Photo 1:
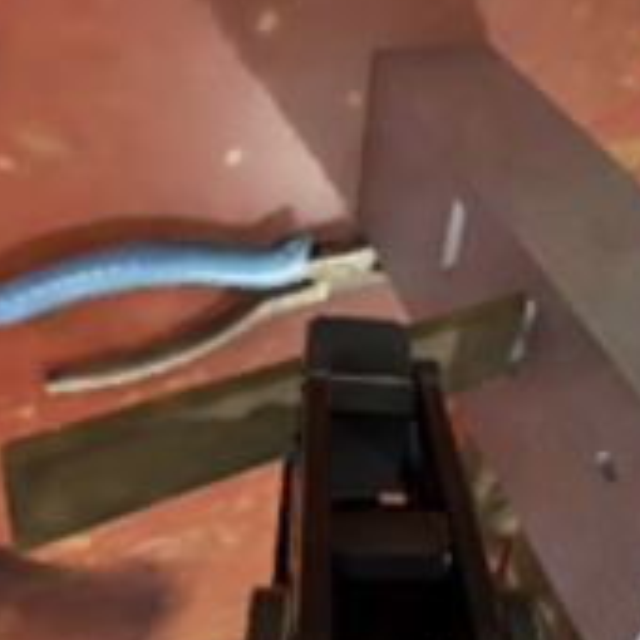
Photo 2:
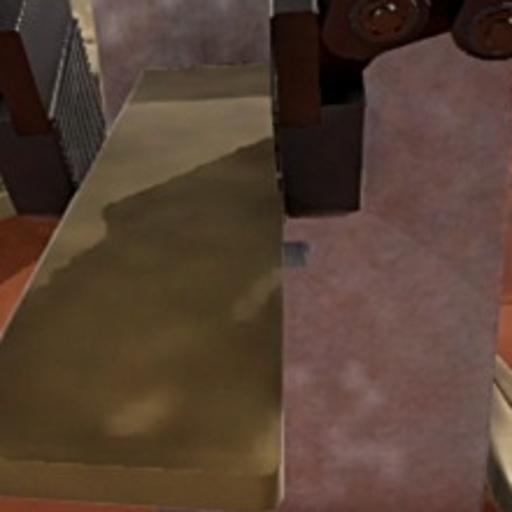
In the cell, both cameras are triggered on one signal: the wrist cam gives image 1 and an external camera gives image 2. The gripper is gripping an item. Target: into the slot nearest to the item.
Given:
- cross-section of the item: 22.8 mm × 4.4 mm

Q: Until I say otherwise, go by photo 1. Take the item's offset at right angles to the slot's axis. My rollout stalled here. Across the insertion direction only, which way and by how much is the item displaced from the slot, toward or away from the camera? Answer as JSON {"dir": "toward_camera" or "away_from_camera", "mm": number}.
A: {"dir": "toward_camera", "mm": 3.5}
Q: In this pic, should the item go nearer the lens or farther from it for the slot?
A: Farther
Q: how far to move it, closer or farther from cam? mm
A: farther, 3.5 mm
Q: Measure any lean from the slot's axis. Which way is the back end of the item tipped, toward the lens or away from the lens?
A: Toward the lens
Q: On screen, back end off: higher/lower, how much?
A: Lower, 3°
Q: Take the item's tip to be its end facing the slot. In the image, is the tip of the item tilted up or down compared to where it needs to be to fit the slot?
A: up
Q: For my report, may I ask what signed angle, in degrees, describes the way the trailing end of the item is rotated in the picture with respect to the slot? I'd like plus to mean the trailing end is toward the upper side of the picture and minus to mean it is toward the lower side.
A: -3°
